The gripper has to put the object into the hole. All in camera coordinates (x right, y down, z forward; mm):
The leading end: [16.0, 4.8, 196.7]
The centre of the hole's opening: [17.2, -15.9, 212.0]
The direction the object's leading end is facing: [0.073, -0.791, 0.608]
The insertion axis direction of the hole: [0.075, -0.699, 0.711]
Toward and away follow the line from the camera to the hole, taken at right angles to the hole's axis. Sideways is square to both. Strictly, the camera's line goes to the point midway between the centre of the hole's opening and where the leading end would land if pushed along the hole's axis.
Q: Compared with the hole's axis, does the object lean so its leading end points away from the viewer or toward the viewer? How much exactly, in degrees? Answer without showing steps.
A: Toward, 7.9°

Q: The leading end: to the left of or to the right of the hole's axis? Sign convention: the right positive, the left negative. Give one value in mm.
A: 1

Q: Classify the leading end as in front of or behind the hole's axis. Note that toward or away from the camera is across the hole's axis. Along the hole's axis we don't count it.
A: Behind
